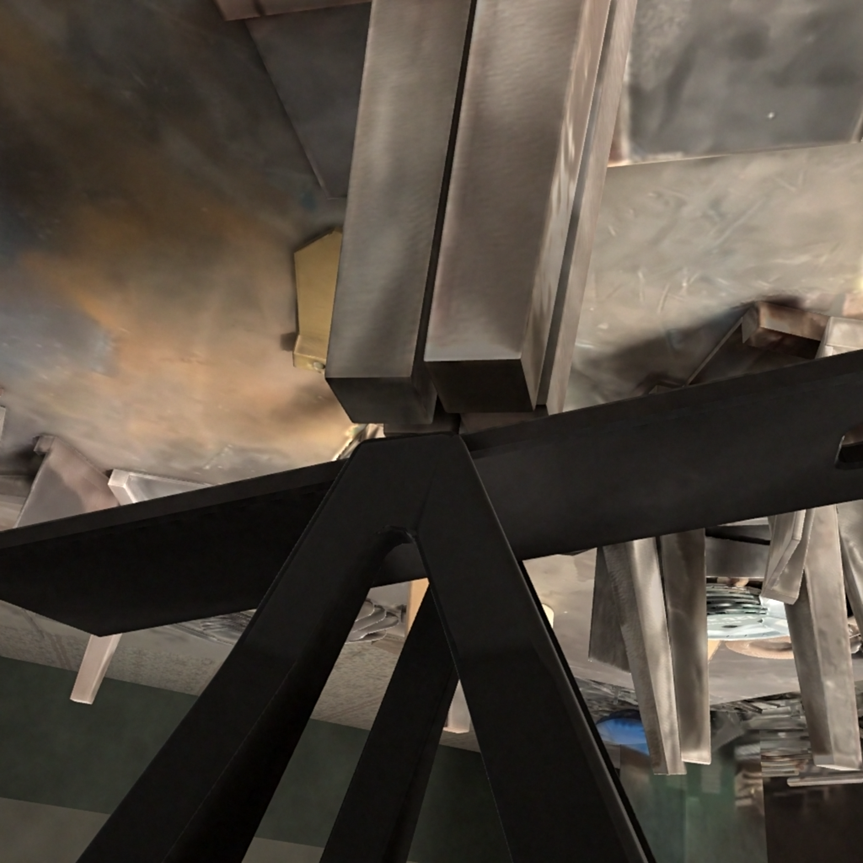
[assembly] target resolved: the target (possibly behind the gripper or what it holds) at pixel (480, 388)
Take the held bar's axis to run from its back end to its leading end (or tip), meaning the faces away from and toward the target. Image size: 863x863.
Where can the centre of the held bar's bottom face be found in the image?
(437, 503)
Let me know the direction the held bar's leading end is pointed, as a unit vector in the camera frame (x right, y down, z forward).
[-0.09, -0.85, 0.51]
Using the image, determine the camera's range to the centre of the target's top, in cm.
12.6 cm
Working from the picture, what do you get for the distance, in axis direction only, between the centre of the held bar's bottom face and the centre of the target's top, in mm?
20.1 mm
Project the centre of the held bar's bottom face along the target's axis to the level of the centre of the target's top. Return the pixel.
(453, 398)
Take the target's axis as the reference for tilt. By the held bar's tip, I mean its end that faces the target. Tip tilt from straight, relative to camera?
3° away from the camera.
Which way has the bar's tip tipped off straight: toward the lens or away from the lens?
Away from the lens, by 3°.
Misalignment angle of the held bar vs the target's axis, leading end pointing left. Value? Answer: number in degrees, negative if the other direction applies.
13
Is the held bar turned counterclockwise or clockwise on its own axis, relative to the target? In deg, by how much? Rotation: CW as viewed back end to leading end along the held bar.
counterclockwise, 1°
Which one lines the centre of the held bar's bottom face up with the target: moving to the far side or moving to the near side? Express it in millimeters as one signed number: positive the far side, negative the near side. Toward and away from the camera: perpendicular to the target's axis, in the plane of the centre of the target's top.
-4.2
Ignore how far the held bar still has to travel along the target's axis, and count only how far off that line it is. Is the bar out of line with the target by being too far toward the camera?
No
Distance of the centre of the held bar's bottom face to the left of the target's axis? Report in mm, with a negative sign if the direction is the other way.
4.4
